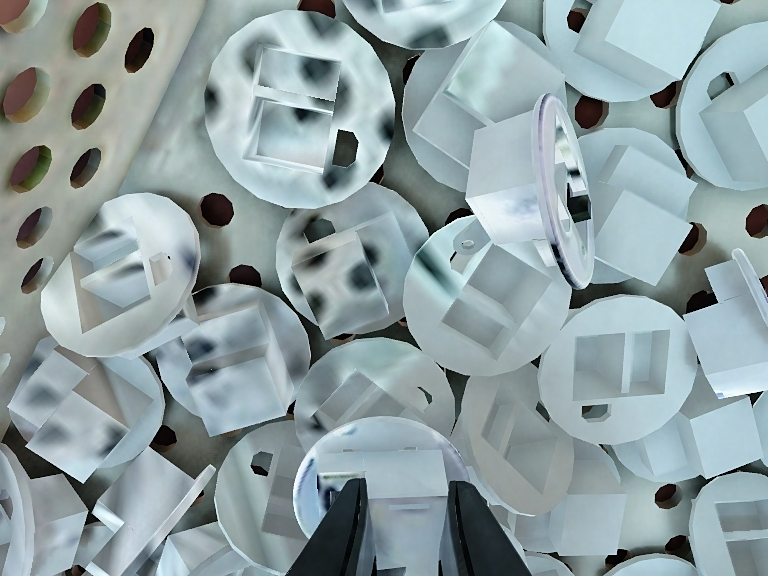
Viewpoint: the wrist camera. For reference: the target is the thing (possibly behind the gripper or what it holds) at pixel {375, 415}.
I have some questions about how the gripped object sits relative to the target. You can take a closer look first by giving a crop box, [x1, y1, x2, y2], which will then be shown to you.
[210, 236, 550, 576]
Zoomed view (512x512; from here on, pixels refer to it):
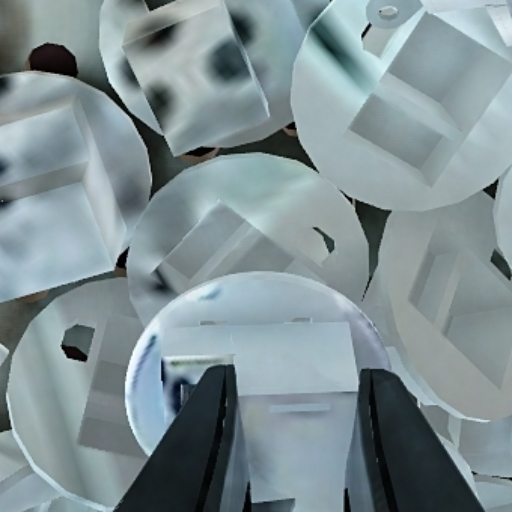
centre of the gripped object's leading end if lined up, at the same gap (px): [253, 313]
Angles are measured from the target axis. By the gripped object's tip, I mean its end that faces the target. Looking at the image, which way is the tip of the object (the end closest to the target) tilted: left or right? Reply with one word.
right
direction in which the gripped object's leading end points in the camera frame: [-0.03, -0.27, 0.96]
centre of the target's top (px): [249, 271]
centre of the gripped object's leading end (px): [259, 382]
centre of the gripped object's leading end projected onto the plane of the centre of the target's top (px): [254, 334]
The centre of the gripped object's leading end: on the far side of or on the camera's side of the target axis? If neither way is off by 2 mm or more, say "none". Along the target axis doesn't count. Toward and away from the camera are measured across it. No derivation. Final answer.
far side
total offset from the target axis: 10.0 mm
